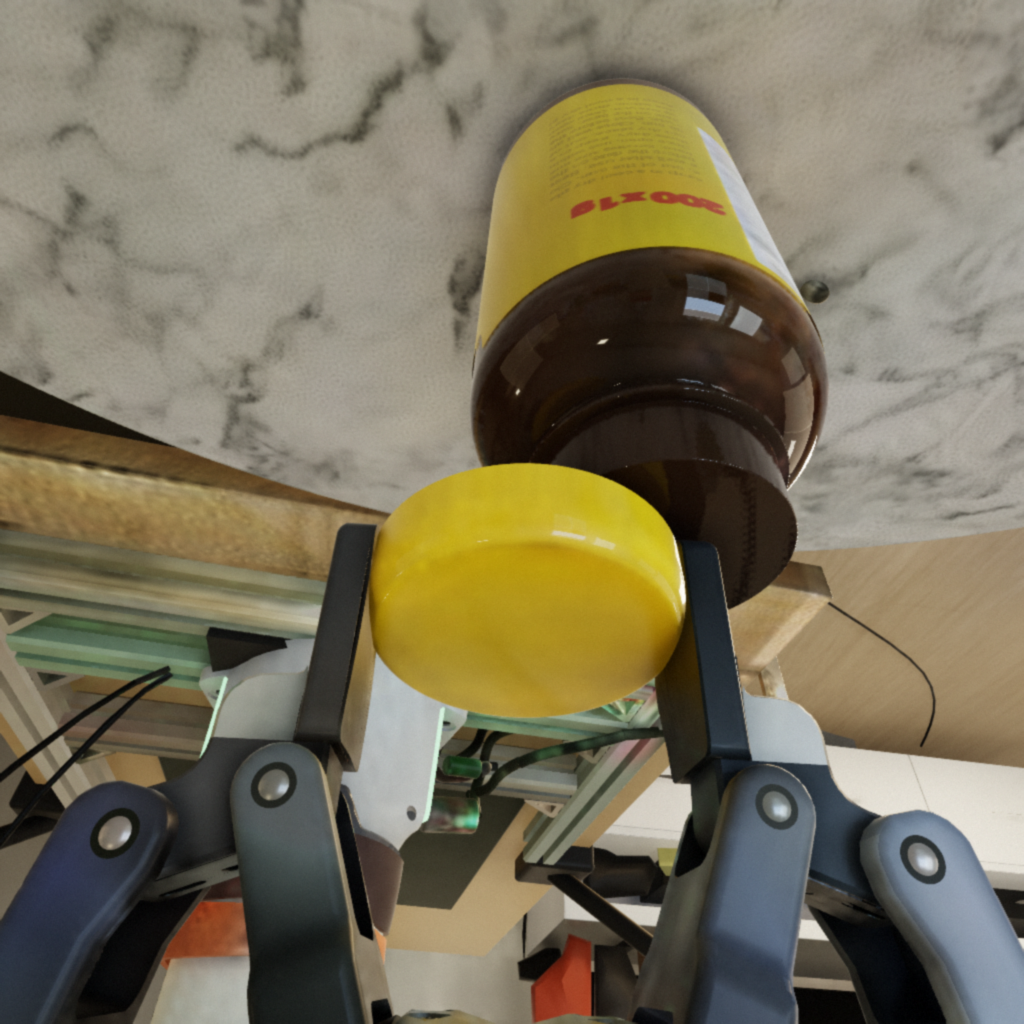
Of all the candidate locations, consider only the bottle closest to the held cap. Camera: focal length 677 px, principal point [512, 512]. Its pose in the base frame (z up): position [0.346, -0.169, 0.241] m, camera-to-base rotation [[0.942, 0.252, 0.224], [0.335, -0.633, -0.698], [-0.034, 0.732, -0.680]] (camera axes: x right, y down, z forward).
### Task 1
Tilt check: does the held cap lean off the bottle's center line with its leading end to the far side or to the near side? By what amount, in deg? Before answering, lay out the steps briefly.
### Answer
If it were straight, the held cap would be seen about 53° from end-on
It's seen about 50° from end-on
Its back end leans 53 - 50 = 3° to the near side, so its leading end points to the far side
So: far side, 3 deg
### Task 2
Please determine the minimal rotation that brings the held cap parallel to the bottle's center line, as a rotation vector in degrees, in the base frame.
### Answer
[2, 0, 0]
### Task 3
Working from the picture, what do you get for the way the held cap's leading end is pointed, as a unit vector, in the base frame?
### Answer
[0.00, -0.04, -1.00]
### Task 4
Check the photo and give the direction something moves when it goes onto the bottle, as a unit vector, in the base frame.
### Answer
[0.00, 0.00, -1.00]
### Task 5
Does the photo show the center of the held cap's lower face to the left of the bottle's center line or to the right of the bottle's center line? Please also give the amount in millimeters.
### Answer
left, 26.0 mm
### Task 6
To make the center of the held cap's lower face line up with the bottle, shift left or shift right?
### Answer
right
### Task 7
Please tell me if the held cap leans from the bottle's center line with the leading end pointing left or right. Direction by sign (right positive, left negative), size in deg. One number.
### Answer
-1
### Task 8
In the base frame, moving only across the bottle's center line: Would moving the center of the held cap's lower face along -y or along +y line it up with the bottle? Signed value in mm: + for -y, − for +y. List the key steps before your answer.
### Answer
Move right ≈ 26.0 mm, along [0.89, 0.45, 0.00]
Move to the far side ≈ 2.8 mm, along [0.45, -0.89, 0.00]
y: 26.0 × 0.45 + 2.8 × -0.89 = 9.2 mm
So: -9.2
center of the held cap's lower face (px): [524, 576]
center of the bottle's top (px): [662, 554]
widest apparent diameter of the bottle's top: 263 px
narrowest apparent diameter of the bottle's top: 163 px
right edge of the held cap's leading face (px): [679, 566]
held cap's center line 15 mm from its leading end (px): [524, 644]
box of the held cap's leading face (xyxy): [372, 462, 678, 660]
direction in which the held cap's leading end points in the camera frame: [0.02, -0.71, 0.71]
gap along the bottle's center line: 5.9 mm
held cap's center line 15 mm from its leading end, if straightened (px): [523, 646]
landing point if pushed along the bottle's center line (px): [525, 551]
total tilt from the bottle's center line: 2 deg
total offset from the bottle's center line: 26.1 mm
